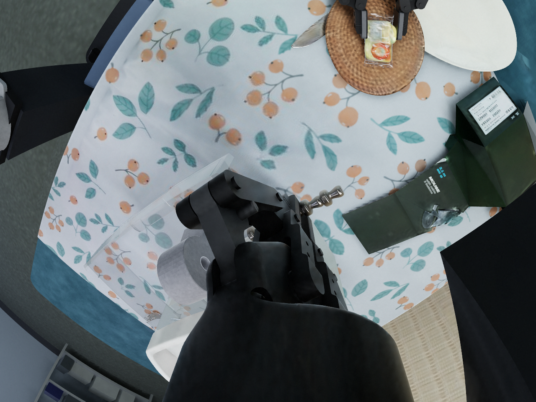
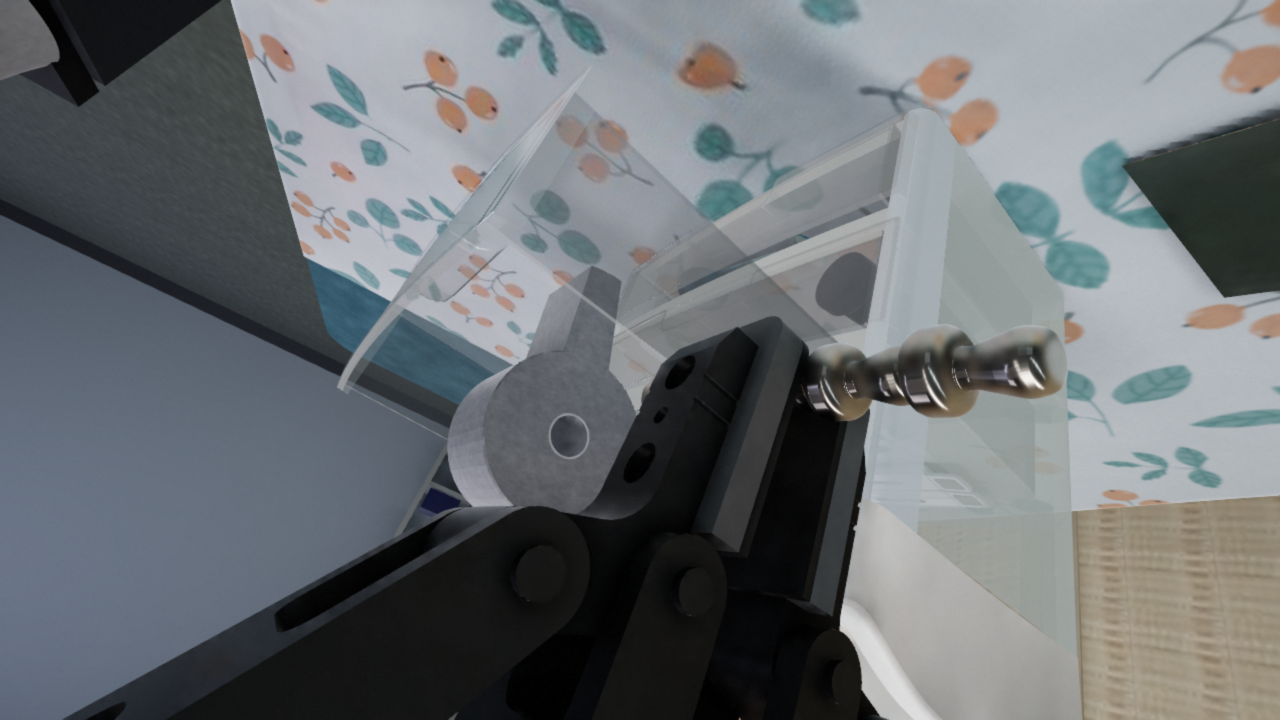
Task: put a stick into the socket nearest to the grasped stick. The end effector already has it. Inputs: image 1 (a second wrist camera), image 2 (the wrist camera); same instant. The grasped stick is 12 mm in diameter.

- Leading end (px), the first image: [250, 234]
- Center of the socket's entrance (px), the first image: [205, 263]
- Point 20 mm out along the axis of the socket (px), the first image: [223, 254]
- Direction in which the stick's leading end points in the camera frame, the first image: [-0.81, 0.44, 0.39]
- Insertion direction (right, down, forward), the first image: [-0.84, 0.47, 0.28]
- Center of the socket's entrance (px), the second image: [569, 435]
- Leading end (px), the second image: [660, 400]
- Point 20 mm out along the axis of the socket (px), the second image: [603, 429]
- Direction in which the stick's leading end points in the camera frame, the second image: [-0.52, 0.12, 0.85]
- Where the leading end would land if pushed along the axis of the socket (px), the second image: [561, 425]
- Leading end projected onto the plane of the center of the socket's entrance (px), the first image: [203, 259]
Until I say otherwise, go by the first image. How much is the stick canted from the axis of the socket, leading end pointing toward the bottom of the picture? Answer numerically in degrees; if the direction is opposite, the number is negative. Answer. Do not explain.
-2
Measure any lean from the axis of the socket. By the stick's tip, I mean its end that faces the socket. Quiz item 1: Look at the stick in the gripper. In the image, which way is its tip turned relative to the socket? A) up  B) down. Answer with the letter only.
A
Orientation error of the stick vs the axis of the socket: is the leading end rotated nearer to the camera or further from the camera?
Further
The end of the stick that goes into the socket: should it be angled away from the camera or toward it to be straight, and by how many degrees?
Toward the camera, 7°
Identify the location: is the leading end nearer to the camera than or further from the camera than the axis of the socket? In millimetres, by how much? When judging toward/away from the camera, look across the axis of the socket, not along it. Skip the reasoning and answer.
Nearer, 0.3 mm
